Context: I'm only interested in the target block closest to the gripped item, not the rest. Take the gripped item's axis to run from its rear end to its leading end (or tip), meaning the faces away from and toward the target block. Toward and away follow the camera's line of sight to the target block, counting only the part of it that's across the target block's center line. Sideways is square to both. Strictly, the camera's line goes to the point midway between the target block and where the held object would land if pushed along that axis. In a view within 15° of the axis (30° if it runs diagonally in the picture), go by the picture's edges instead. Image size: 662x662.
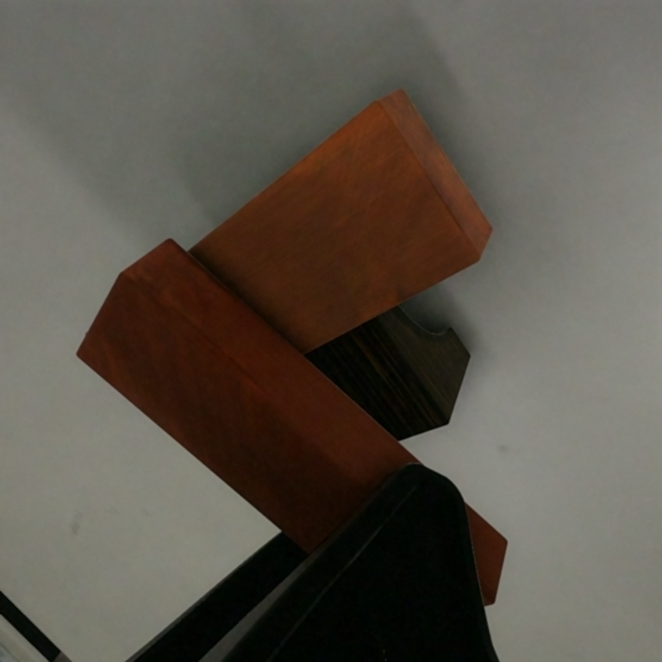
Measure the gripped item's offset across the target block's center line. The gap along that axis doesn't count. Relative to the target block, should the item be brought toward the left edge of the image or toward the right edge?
It should be brought toward the right edge.
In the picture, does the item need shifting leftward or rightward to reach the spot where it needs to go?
It needs shifting rightward.
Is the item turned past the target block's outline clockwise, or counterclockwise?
counterclockwise
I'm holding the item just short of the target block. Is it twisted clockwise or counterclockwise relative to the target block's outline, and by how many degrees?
Counterclockwise, 13 degrees.
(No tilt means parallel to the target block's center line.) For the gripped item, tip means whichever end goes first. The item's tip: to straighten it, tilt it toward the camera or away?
Away, by 6°.
